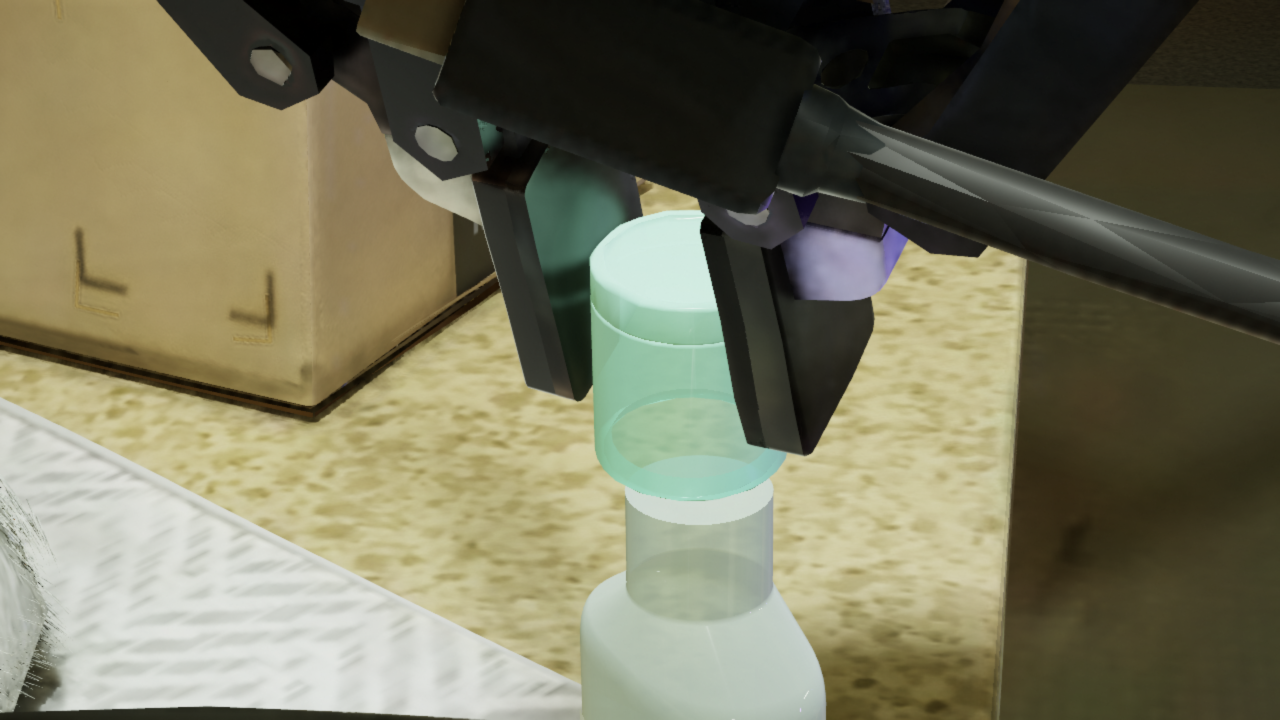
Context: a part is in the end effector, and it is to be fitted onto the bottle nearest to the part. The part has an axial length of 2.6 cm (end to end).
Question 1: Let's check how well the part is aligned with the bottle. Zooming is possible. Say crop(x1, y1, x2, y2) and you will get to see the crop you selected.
crop(520, 220, 980, 680)
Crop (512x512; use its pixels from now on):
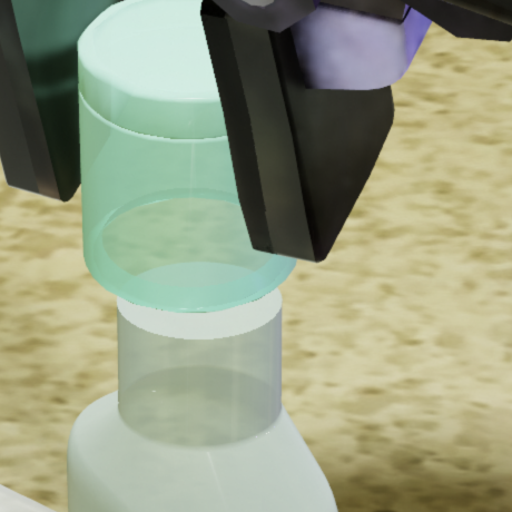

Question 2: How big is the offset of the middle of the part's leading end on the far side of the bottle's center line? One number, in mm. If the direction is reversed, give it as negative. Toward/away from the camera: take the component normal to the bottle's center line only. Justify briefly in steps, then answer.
Lower end at [190, 252], bottle at [199, 299]
Gap along the axis ≈ 6.4 mm
Pushed straight on, it lands at [191, 306]
Its miss has a component of 7.1 px closer to the camera
Scale that way ≈ 4.44 px/mm
Offset = 7.1 / 4.44 = 1.6 mm
=> -1.6

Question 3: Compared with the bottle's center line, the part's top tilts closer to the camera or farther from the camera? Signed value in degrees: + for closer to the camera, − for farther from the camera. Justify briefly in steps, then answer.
If it were straight, the part would be seen about 63° from end-on
It's seen about 56° from end-on
Its top leans 63 - 56 = 7° closer to the camera, so its lower end points farther from the camera
=> 7

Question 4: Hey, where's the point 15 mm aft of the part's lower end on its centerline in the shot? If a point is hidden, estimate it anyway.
[189, 130]

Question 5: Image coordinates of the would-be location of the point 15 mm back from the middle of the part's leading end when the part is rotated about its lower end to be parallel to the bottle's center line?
[189, 122]
